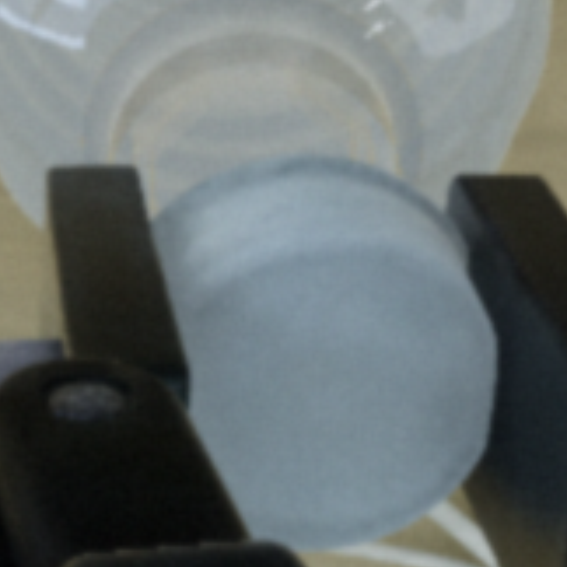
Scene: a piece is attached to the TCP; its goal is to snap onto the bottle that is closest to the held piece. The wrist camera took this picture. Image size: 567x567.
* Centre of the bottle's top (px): (254,201)
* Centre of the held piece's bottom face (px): (292,324)
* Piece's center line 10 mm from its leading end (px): (315,388)
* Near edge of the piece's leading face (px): (279,154)
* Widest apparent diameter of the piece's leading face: 377 px
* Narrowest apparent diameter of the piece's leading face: 326 px
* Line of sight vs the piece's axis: 29.6°
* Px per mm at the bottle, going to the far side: 10.5
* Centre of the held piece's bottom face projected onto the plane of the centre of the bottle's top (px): (281,210)
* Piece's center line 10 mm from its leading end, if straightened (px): (298,389)
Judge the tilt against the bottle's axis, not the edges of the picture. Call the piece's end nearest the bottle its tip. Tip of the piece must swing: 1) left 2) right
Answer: 2
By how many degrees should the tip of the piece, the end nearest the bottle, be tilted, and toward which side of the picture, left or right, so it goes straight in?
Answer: 7.2° to the right
